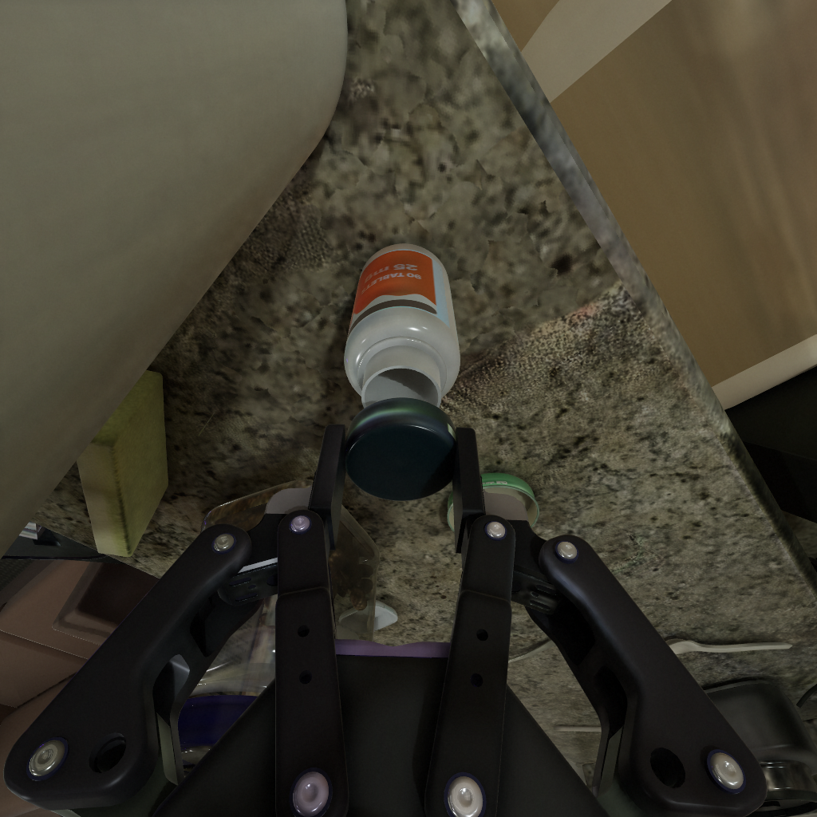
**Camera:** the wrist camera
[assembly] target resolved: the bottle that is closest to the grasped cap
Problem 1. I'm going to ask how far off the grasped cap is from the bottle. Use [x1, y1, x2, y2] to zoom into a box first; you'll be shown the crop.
[330, 350, 500, 520]
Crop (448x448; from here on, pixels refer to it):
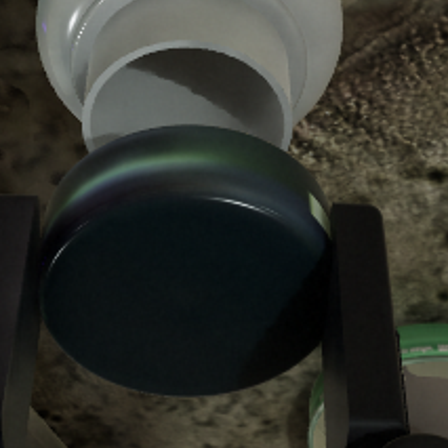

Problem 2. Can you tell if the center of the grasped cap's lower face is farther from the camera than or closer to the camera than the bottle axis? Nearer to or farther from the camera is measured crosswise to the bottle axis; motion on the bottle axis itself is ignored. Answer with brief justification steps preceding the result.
Leading end at (188, 234), bottle at (187, 127)
Gap along the axis ≈ 19.4 mm
Pushed straight on, it lands at (190, 146)
Its miss has a component of 18.7 px farther from the camera
Scale that way ≈ 5.17 px/mm
Offset = 18.7 / 5.17 = 3.6 mm
Final answer: Farther

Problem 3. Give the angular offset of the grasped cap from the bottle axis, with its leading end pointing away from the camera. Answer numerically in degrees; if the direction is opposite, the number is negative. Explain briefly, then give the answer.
Leading end at (188, 234)
10 mm back along its center line: (188, 287)
If it were straight, that would be at (187, 286)
The difference has a component of 0.6 px farther from the camera
At about 5.27 px/mm, that's 0.6 / 5.27 = 0.1 mm
Its rear end leans asin(0.1 / 10) = 1° that way, so its leading end points closer to the camera
Final answer: -1

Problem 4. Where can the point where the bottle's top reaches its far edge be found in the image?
(185, 207)

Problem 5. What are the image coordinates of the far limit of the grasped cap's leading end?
(186, 331)

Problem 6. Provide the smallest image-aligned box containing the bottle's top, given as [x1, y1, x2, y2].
[81, 39, 293, 206]

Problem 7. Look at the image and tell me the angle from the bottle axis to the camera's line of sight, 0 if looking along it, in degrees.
38 degrees

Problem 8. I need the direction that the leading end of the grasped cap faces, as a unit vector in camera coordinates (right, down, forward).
[-0.01, -0.64, 0.76]

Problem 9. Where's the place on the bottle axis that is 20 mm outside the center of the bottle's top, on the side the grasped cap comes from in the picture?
(185, 218)

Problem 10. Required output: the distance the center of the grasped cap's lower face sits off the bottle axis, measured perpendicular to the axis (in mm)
3.7 mm

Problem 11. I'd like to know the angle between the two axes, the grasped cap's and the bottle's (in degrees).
1 degree
